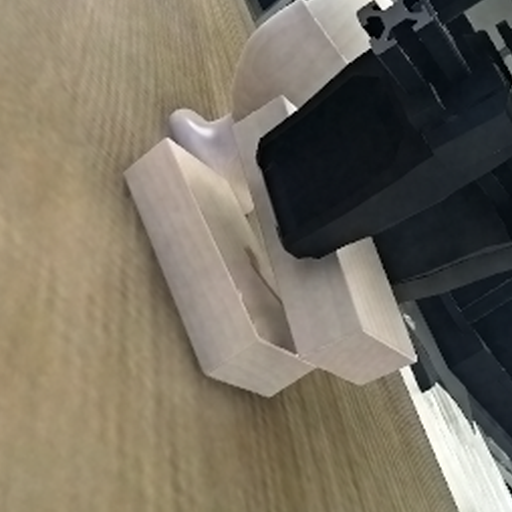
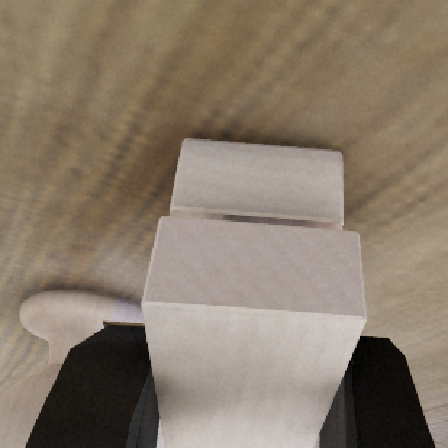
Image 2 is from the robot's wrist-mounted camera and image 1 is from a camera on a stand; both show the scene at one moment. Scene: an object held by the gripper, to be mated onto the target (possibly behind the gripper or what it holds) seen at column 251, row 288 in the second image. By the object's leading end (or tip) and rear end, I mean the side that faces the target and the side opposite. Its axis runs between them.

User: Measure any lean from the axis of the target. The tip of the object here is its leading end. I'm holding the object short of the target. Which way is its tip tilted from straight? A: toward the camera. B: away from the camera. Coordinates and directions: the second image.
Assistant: B
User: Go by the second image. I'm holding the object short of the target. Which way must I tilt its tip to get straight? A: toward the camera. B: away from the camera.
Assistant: A
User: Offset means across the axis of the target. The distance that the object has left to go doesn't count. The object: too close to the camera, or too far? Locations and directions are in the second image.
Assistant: Too close
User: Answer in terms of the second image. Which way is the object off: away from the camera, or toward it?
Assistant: toward
